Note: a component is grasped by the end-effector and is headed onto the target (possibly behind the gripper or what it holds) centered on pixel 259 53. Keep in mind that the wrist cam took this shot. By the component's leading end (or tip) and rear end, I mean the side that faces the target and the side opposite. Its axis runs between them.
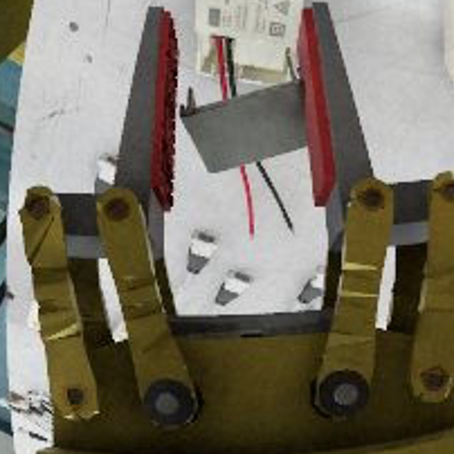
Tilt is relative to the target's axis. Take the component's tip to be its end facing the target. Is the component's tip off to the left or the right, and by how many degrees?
The left, 9.3°
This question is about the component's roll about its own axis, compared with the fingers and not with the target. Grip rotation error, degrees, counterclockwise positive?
+18.4°
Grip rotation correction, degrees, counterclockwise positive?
-18.4°
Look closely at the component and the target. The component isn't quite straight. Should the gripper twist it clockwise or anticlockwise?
clockwise
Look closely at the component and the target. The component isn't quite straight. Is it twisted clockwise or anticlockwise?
anticlockwise
